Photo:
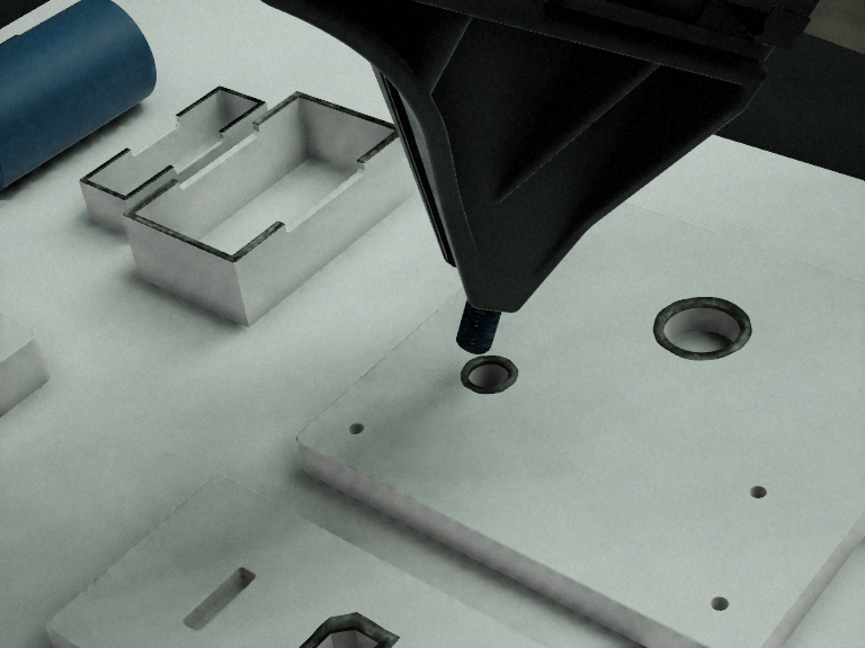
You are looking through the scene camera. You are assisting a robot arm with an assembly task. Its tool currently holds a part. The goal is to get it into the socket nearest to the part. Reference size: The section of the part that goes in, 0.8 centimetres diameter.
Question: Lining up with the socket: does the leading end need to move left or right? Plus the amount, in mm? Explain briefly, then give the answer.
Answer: Leading end at (473, 343), socket at (488, 373)
Gap along the axis ≈ 7.6 mm
Pushed straight in, it lands at (476, 368)
Its miss has a component of 10.9 px left
Scale that way ≈ 4.48 px/mm
Offset = 10.9 / 4.48 = 2.4 mm
Answer: 2.4 mm right
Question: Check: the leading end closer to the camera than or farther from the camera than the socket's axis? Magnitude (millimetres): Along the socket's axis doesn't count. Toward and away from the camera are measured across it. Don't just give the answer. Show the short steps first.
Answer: Leading end at (473, 343), socket at (488, 373)
Gap along the axis ≈ 7.6 mm
Pushed straight in, it lands at (476, 368)
Its miss has a component of 6.3 px farther from the camera
Scale that way ≈ 2.94 px/mm
Offset = 6.3 / 2.94 = 2.1 mm
Answer: 2.1 mm farther
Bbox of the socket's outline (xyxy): [468, 360, 507, 387]
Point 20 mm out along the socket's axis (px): (480, 304)
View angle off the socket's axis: 49°
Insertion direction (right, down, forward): [0.11, 0.77, 0.63]
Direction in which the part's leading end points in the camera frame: [-0.19, 0.74, 0.65]
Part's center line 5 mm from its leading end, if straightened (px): (471, 325)
